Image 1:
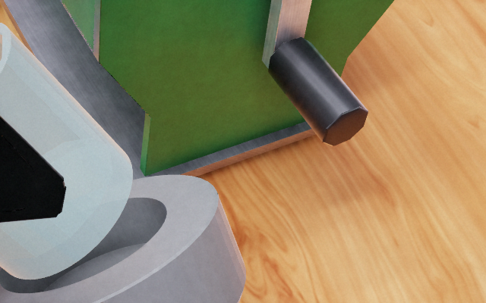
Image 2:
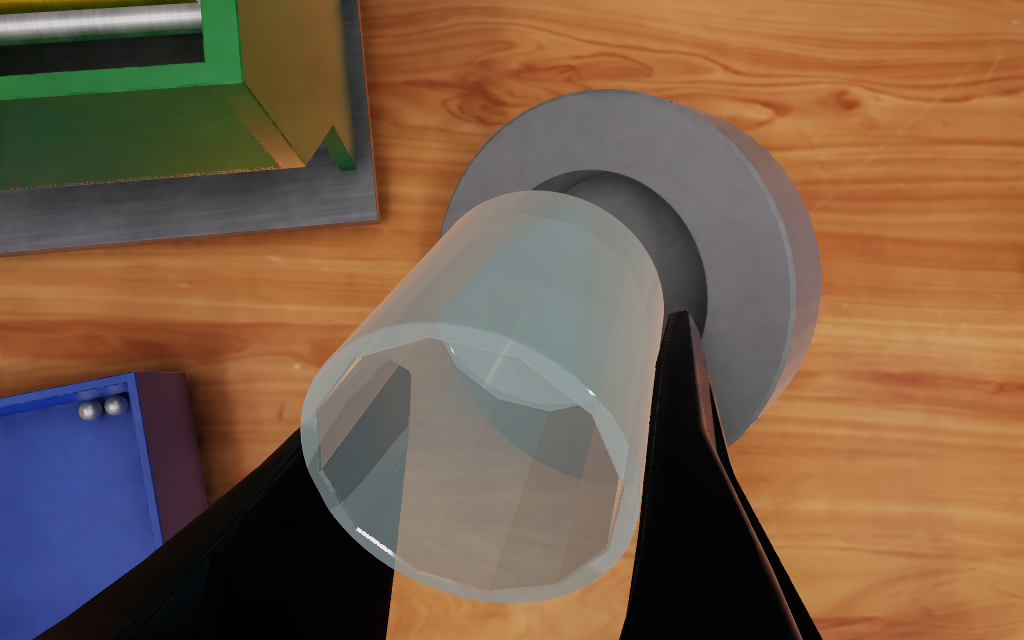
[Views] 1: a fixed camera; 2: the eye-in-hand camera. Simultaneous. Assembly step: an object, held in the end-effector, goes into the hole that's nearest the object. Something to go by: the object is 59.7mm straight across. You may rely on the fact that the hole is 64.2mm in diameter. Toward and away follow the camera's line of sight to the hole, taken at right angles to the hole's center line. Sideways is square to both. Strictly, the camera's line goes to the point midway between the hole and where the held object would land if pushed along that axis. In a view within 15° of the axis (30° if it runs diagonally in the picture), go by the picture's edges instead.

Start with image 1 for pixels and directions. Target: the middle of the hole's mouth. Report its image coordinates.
[83, 241]
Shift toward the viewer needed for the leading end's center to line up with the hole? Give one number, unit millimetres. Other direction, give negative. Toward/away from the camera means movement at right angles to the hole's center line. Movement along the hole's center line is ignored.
5.7
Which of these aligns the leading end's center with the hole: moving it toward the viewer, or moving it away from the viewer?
toward
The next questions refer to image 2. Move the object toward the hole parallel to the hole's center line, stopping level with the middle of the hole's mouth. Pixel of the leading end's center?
[567, 299]
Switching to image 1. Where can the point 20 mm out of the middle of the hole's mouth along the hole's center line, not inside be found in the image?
[61, 193]
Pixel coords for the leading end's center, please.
[64, 208]
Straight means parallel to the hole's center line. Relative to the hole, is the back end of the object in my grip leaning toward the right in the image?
No
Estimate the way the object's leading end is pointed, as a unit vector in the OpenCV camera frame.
[0.48, 0.61, 0.63]
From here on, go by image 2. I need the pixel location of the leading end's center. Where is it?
[542, 305]
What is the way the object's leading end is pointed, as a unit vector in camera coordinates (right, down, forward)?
[0.25, -0.46, 0.85]
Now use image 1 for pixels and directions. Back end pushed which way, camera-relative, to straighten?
Away from the camera.
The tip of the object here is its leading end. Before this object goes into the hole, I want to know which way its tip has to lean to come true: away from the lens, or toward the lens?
Toward the lens
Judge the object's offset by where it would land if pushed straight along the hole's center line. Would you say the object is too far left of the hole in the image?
Yes
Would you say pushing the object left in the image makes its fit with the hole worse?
Yes
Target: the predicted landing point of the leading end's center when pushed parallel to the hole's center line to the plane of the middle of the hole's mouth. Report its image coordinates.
[78, 237]
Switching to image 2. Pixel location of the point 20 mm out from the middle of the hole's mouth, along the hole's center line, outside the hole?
[546, 305]
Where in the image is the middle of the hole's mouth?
[586, 295]
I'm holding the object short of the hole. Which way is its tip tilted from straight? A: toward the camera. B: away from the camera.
B
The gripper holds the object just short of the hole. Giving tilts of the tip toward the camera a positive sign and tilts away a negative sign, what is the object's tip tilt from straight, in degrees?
-12°
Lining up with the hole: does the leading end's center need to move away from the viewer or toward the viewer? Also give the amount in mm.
5.8 mm toward
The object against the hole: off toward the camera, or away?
away
